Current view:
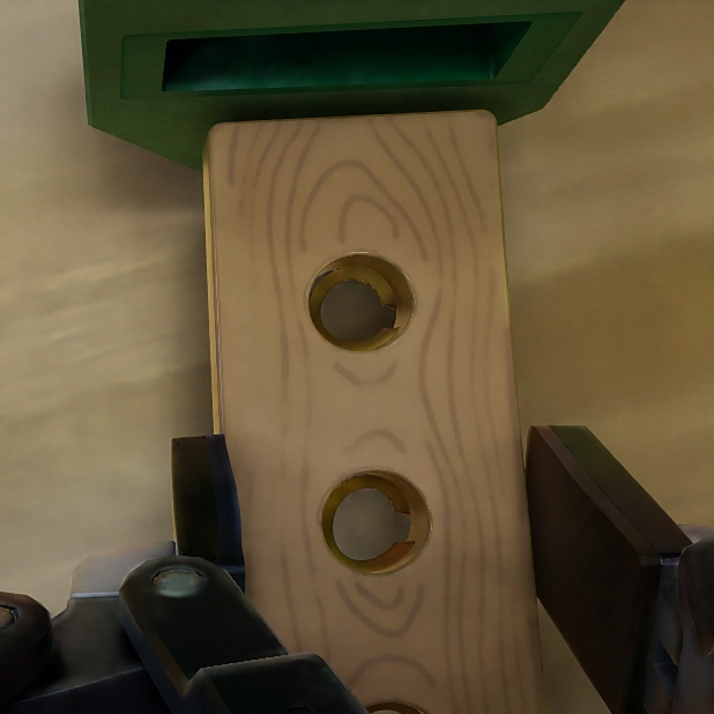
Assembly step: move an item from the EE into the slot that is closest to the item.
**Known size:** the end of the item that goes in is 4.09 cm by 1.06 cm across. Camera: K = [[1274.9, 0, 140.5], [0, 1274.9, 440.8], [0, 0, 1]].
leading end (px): (344, 120)
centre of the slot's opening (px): (339, 58)
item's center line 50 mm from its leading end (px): (366, 462)
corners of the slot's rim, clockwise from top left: (165, 35), (533, 21), (496, 78), (161, 92)
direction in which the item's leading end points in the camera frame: [-0.04, -0.99, 0.17]
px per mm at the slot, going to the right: 7.7
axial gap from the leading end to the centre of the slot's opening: 2.1 mm
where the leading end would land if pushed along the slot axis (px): (343, 106)
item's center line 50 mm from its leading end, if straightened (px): (370, 462)

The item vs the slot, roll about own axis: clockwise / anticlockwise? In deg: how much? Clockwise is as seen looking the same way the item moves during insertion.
anticlockwise, 0.9°

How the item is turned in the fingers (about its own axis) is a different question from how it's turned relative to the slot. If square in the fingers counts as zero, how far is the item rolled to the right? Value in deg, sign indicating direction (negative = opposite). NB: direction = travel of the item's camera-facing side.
-0.1

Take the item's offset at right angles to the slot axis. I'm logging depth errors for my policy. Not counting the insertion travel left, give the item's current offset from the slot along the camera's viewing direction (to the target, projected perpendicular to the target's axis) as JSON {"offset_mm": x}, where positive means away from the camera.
{"offset_mm": 15.9}

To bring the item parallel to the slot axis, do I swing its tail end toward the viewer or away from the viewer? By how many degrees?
away, 0.3°
